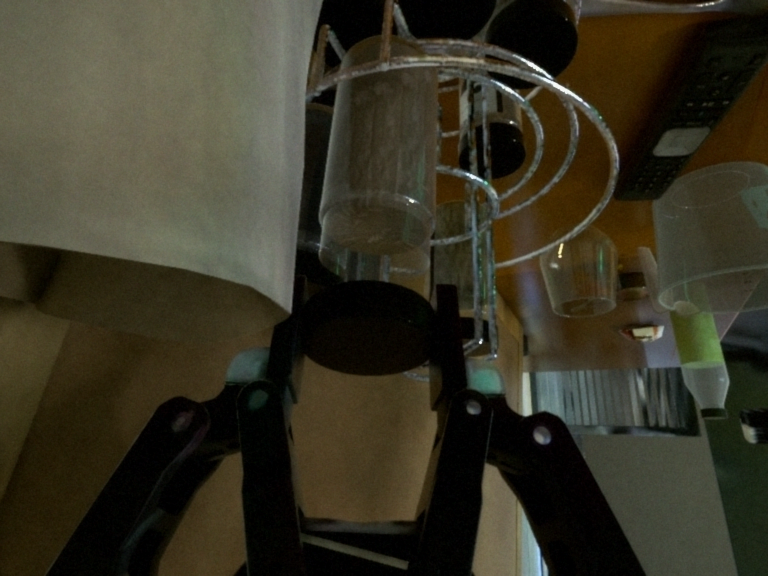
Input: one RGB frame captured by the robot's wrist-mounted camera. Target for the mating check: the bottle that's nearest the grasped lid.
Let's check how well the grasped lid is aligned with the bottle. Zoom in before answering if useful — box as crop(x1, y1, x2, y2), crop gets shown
crop(200, 180, 460, 440)
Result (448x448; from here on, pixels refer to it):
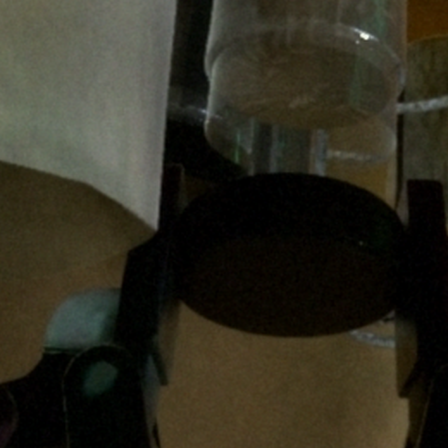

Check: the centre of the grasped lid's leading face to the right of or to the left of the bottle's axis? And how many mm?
left, 0.3 mm

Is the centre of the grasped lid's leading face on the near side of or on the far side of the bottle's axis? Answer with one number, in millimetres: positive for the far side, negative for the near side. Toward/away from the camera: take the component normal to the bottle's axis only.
+3.1

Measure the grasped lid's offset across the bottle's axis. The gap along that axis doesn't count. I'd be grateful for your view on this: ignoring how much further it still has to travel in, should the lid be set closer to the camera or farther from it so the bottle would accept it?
closer

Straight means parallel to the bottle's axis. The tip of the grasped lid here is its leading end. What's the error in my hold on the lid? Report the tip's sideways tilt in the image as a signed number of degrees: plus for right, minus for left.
-2°

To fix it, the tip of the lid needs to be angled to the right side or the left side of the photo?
It needs to be angled to the right side.

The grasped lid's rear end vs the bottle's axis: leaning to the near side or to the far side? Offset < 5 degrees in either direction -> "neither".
near side

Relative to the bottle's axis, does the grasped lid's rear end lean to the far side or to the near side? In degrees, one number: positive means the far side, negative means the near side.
-13
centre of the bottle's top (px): (304,91)
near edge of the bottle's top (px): (307,43)
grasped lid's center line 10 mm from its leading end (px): (289,281)
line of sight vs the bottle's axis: 61 degrees
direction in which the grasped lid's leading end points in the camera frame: [0.02, -0.82, 0.57]
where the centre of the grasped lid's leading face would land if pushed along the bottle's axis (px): (302,98)
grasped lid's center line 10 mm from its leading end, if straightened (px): (288,285)
